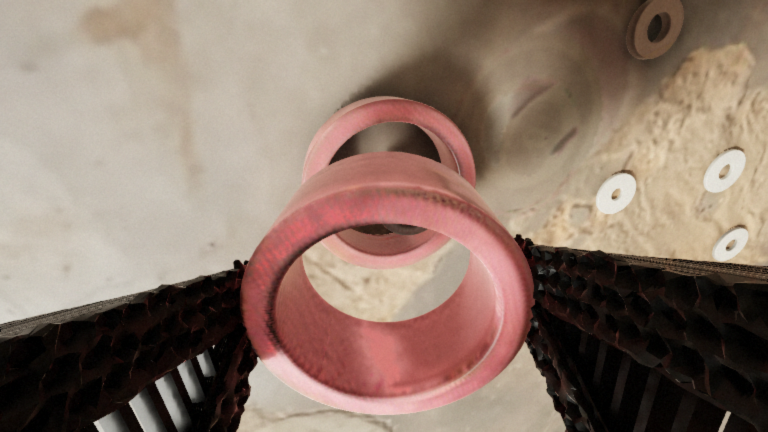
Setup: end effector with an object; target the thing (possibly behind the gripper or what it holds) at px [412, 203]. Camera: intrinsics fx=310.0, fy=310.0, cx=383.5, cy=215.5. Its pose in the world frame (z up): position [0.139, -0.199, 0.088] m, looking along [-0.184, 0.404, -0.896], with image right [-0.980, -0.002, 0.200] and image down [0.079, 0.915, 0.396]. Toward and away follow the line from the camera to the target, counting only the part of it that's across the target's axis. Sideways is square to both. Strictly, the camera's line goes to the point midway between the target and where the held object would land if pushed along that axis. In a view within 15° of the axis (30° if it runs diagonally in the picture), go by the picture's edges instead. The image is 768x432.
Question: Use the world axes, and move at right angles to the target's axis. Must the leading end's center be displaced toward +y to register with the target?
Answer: no
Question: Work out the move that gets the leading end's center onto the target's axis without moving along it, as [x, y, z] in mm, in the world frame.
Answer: [-14.8, -9.5, 0.0]
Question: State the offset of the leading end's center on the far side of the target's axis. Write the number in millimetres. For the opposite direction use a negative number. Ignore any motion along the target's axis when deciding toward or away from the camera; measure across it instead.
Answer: 1.5
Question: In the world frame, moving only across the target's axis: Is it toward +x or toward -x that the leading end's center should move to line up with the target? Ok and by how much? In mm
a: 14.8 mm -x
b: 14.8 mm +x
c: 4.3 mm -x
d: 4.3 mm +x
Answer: a
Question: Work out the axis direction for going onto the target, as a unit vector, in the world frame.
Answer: [0.00, 0.00, -1.00]
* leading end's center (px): x=386, y=257
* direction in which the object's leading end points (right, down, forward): [-0.01, -0.43, 0.90]
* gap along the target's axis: 21.5 mm
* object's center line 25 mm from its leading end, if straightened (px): x=406, y=309
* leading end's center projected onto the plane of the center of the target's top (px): x=374, y=229
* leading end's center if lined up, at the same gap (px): x=431, y=227
